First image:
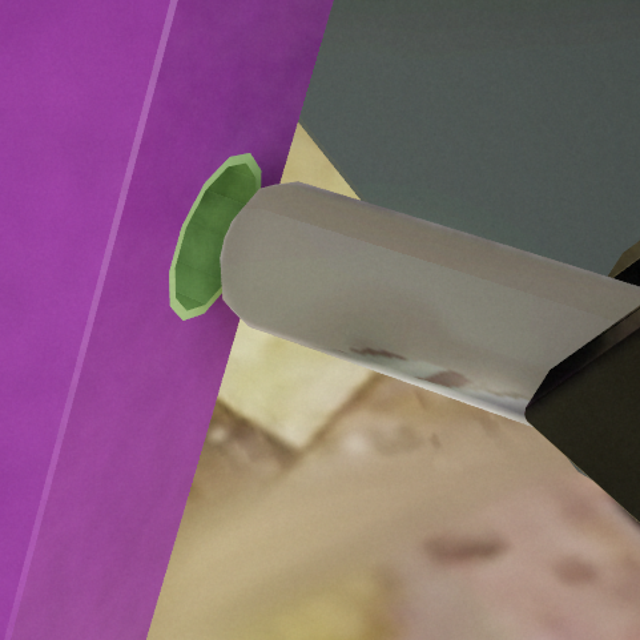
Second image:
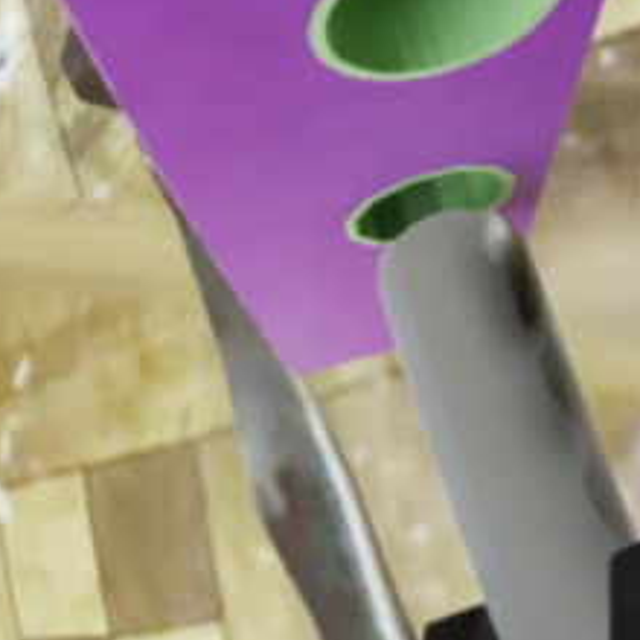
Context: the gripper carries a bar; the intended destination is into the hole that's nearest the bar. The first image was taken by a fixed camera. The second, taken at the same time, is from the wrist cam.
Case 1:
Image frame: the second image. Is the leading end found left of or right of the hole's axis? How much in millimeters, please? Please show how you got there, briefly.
Leading end at (438, 222), hole at (431, 207)
Gap along the axis ≈ 2.3 mm
Pushed straight in, it lands at (433, 206)
Its miss has a component of 2.4 px right
Scale that way ≈ 7.7 px/mm
Offset = 2.4 / 7.7 = 0.3 mm
=> Right, 0.3 mm

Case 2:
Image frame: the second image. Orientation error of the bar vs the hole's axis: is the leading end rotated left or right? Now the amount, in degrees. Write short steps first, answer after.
Leading end at (438, 222)
50 mm back along its center line: (571, 601)
If it were straight, that would be at (565, 601)
The difference has a component of 5.5 px right
At about 8.4 px/mm, that's 5.5 / 8.4 = 0.7 mm
Its rear end leans asin(0.7 / 50) = 1° that way, so its leading end points left
=> Left, 1°

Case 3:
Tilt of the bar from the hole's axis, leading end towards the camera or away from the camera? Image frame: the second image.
Away
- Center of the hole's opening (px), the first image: (216, 237)
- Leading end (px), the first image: (233, 240)
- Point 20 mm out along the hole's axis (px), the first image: (350, 292)
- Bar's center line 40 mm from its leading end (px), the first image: (520, 338)
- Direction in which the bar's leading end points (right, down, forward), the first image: [-0.83, -0.34, 0.45]
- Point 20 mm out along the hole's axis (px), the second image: (476, 353)
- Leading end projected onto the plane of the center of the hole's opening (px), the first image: (218, 233)
